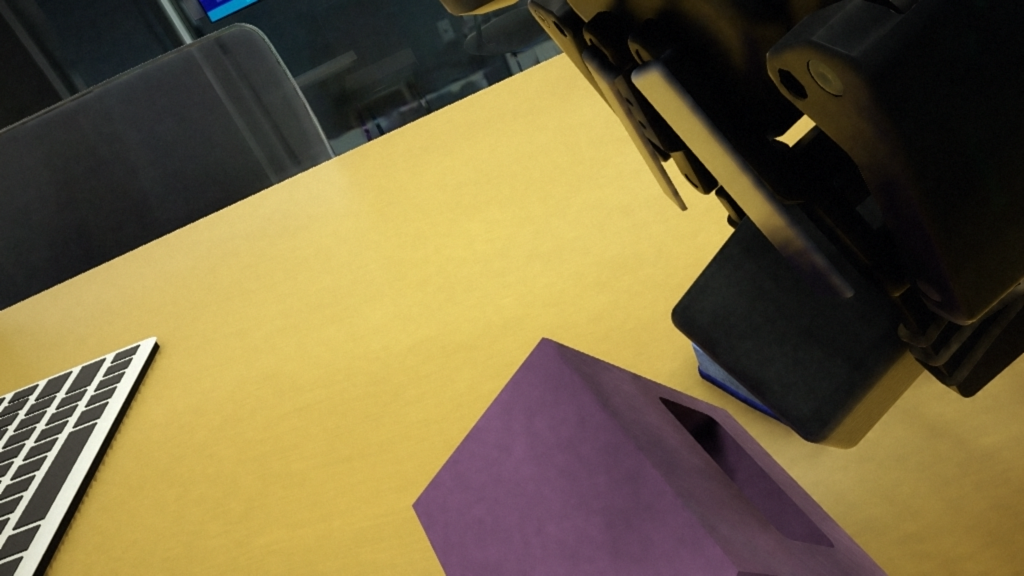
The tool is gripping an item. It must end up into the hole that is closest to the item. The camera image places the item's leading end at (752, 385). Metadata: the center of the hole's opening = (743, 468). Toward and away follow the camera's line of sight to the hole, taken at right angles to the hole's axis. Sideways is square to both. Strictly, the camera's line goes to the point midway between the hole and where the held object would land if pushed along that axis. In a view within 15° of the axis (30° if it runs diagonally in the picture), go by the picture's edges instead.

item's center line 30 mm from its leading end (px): (830, 293)
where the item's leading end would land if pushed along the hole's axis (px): (702, 443)
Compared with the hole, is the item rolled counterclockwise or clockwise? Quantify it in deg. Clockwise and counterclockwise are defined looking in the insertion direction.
counterclockwise, 8°
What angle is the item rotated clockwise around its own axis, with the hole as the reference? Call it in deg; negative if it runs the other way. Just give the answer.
-8
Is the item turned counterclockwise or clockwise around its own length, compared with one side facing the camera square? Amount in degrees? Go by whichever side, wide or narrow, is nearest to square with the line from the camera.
clockwise, 20°
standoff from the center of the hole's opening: 20.0 mm
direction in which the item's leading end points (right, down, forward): [-0.57, 0.79, 0.23]
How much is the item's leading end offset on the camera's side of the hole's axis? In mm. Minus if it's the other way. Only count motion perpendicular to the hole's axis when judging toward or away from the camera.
9.2
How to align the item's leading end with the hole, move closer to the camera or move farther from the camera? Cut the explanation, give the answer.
farther
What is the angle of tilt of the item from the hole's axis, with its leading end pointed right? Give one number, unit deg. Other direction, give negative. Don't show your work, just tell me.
1
